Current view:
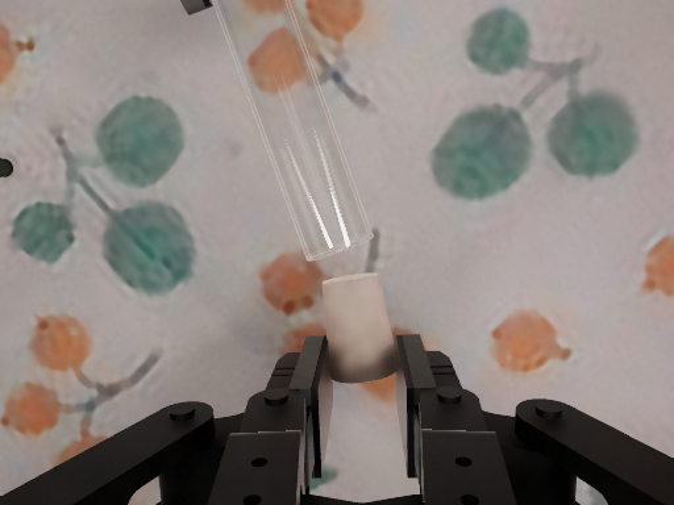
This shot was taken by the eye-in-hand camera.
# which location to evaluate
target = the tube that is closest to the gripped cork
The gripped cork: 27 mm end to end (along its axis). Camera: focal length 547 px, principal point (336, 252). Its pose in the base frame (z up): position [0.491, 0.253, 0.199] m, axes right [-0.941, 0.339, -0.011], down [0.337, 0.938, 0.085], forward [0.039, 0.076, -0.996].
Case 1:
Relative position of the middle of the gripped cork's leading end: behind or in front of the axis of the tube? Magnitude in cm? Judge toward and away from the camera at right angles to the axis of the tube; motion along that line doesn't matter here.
Can't tell exactly from this view: somewhere between 1.5 cm in front and 0.6 cm behind. I'd look again from closer, or from another side.
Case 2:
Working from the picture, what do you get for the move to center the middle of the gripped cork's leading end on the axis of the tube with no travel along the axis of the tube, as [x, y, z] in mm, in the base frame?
[-0.1, 0.0, -0.5]
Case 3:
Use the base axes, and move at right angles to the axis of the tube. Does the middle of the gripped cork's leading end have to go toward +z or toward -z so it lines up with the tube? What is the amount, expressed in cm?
Hard to tell from this view: somewhere between 1.7 cm -z and 0.3 cm +z. I'd look again from closer, or from another side.
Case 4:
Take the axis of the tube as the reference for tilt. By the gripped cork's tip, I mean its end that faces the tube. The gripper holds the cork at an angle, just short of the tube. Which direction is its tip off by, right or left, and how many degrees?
Right, 11 degrees
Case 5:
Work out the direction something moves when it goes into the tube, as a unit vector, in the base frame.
[0.00, -1.00, 0.00]
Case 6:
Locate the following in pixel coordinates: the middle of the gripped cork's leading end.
(350, 277)
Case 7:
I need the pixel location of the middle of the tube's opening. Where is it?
(340, 249)
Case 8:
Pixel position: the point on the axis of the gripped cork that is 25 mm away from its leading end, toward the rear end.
(363, 365)
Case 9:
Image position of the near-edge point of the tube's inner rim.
(341, 251)
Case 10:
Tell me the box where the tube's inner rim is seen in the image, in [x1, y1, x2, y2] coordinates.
[311, 238, 369, 259]
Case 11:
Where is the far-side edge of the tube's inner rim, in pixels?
(339, 247)
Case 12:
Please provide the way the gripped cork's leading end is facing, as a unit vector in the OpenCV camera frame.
[-0.15, -0.99, -0.06]
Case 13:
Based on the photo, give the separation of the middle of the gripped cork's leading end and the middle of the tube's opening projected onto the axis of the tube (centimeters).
0.8 cm
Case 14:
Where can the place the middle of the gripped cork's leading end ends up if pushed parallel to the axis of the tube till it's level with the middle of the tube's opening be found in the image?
(340, 249)
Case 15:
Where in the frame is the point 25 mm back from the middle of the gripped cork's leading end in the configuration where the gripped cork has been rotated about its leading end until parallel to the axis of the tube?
(380, 361)
